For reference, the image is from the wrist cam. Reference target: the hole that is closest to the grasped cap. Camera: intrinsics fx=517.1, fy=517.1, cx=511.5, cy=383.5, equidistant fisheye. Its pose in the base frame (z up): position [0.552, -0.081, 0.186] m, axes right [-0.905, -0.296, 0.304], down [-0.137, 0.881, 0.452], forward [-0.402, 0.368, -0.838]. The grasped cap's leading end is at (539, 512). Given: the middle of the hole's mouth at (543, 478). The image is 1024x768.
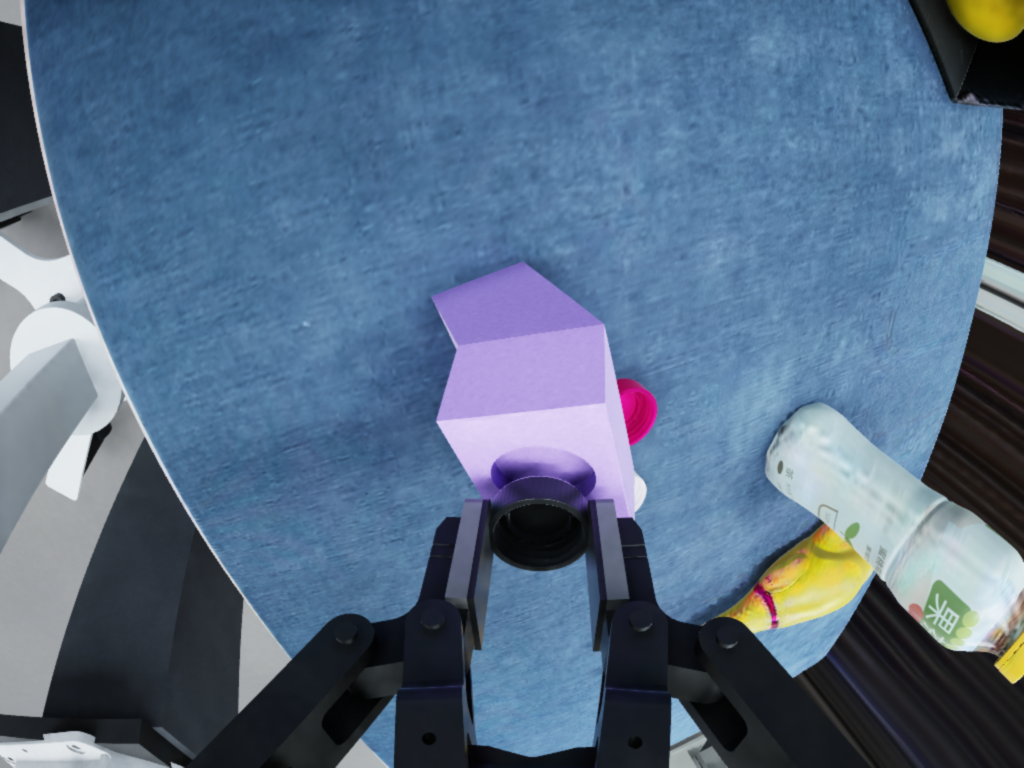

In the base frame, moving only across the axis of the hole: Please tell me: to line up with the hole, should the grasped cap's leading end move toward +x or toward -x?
+x

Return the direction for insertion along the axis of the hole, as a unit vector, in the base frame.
[-0.29, -0.41, -0.87]
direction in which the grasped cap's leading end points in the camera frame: [0.06, -0.48, 0.87]

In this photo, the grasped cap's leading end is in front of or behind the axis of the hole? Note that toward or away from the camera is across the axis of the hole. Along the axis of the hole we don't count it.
behind

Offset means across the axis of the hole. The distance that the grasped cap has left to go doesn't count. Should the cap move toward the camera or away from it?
toward
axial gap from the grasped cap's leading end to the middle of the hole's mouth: 5.5 mm
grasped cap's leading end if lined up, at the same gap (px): (541, 495)
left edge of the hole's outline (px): (490, 473)
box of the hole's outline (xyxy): [491, 446, 596, 506]

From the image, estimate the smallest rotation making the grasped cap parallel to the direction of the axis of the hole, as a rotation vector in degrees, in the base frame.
[-16, -1, 6]

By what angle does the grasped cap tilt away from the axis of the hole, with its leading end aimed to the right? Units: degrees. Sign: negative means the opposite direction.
-3

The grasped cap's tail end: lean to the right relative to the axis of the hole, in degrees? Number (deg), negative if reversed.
3
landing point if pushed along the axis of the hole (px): (541, 496)

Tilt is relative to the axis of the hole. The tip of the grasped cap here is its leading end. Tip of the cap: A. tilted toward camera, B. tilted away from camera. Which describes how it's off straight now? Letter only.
B

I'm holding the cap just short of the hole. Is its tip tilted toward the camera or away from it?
Away from the camera.

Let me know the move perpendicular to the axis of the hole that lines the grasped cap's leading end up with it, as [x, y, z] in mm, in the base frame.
[3.6, -8.4, 2.8]

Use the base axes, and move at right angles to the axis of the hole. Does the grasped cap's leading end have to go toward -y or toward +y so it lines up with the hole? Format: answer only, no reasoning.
-y
